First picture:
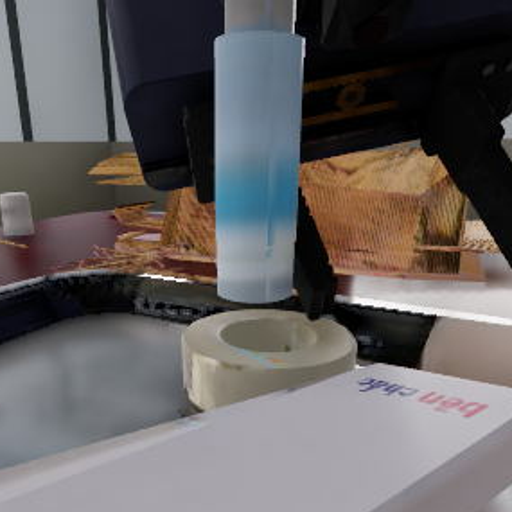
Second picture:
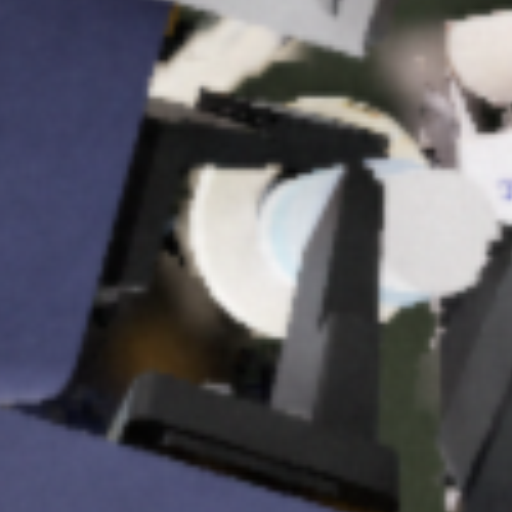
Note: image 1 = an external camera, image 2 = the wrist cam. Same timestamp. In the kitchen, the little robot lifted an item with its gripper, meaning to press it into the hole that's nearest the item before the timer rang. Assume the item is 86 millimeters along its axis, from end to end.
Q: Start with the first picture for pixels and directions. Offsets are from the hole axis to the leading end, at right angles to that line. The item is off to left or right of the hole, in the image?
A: Left
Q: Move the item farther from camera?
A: No
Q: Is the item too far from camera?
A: Yes
